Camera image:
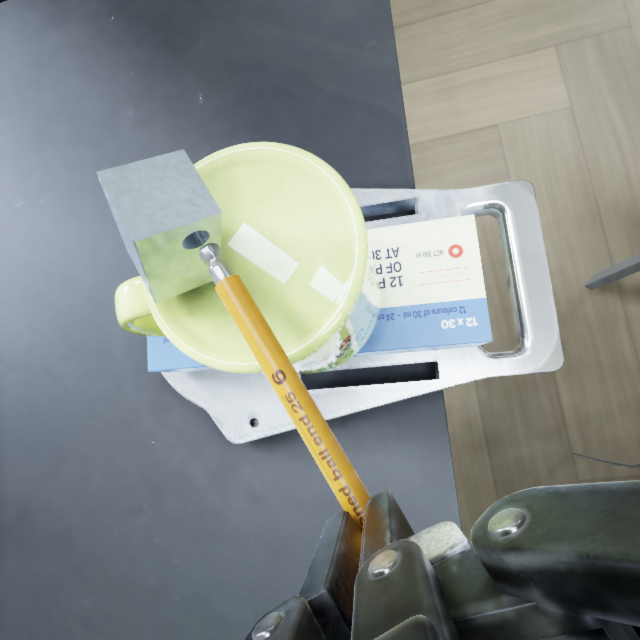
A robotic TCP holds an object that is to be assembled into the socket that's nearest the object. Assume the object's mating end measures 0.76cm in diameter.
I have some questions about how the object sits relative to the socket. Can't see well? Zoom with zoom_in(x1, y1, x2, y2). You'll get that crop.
zoom_in(120, 190, 260, 330)
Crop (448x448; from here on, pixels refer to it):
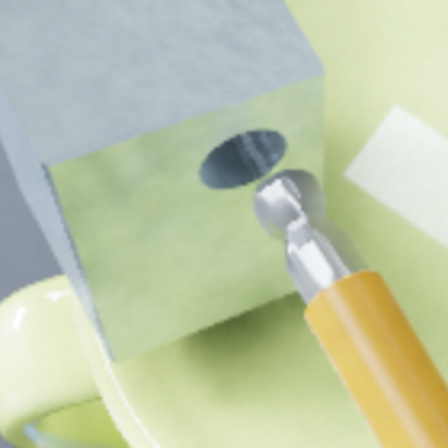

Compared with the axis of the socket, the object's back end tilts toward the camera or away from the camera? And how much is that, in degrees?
away, 5°

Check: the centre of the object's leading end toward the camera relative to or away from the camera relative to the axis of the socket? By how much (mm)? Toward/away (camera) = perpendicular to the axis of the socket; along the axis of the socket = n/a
away, 0.2 mm

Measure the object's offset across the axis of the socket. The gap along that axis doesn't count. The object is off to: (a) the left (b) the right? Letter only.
b

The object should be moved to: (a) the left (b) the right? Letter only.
a

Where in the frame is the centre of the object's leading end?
[277, 183]

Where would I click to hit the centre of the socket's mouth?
[243, 160]

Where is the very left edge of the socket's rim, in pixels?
[201, 181]

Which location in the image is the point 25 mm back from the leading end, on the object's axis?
[418, 423]

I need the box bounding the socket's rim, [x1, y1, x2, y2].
[199, 129, 286, 189]

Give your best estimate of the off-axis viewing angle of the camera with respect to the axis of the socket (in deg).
60°

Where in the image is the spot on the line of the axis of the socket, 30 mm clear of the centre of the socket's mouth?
[407, 443]

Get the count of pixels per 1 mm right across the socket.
11.5

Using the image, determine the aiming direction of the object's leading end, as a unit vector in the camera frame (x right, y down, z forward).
[-0.52, -0.85, 0.13]

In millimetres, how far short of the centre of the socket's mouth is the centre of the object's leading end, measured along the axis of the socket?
3.4 mm

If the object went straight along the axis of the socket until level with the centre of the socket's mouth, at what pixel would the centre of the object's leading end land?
[260, 153]
